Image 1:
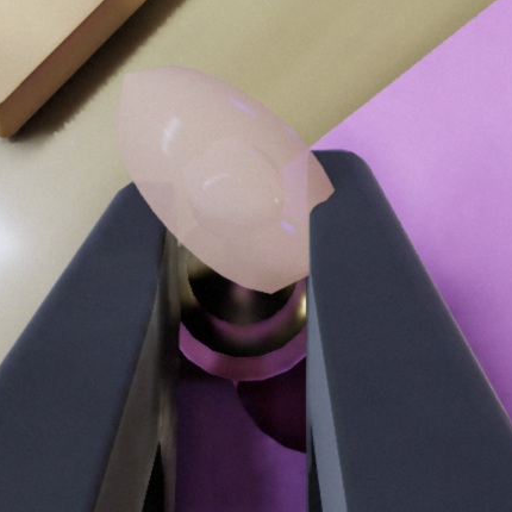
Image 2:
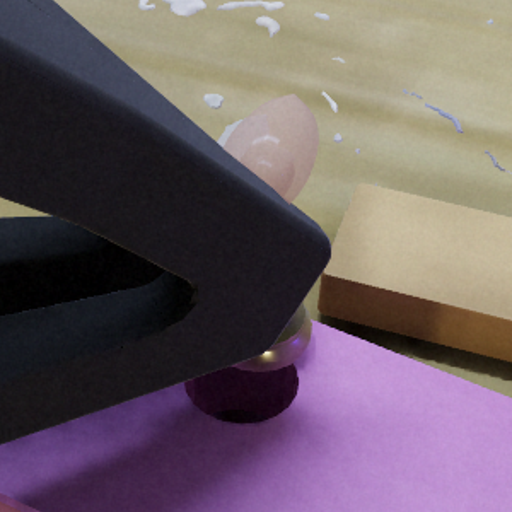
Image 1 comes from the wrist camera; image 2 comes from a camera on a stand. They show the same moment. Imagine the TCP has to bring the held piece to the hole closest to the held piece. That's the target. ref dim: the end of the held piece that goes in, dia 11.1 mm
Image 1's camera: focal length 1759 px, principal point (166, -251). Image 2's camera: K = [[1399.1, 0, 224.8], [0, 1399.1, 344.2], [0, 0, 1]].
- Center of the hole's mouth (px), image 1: (321, 359)
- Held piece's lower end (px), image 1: (245, 294)
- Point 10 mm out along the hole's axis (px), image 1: (323, 318)
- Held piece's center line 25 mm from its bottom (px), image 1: (233, 174)
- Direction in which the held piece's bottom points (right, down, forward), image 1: [0.06, 0.52, 0.85]
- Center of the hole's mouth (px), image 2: (241, 379)
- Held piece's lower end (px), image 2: (257, 334)
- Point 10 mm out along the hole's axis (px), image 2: (245, 310)
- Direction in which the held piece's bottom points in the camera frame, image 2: [-0.02, 0.68, 0.73]
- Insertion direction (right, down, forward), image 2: [-0.03, 0.69, 0.73]
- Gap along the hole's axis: 0.3 mm
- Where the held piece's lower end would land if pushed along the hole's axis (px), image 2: (257, 336)
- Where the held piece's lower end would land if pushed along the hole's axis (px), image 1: (245, 295)
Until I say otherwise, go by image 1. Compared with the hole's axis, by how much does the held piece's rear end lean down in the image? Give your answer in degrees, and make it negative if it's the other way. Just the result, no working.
+1
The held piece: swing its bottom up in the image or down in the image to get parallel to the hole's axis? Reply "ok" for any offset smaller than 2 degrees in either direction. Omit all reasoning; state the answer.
ok
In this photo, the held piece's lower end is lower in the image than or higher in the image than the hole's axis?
Higher
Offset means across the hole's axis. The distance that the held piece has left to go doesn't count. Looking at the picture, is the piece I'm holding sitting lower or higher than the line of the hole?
higher
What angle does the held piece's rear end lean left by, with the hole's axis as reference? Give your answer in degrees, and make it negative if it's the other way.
0
